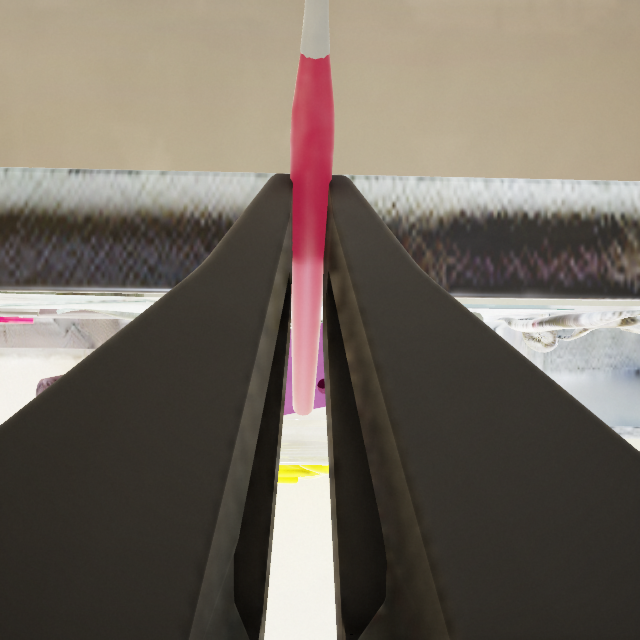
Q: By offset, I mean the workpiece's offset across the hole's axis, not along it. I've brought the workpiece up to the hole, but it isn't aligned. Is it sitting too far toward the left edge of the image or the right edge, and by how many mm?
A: The left edge, 9.7 mm

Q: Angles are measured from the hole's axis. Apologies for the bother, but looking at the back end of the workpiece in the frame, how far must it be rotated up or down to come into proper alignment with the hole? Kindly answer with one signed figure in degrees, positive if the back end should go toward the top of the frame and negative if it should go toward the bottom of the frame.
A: -33°

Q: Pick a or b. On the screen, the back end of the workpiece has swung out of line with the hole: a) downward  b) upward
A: b

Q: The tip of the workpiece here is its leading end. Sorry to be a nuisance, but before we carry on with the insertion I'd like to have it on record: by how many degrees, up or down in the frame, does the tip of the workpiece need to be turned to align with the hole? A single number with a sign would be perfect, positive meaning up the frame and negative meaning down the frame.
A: +33°

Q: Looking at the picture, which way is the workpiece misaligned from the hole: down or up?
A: Up

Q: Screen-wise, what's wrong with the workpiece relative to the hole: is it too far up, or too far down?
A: It's too far up on the screen.
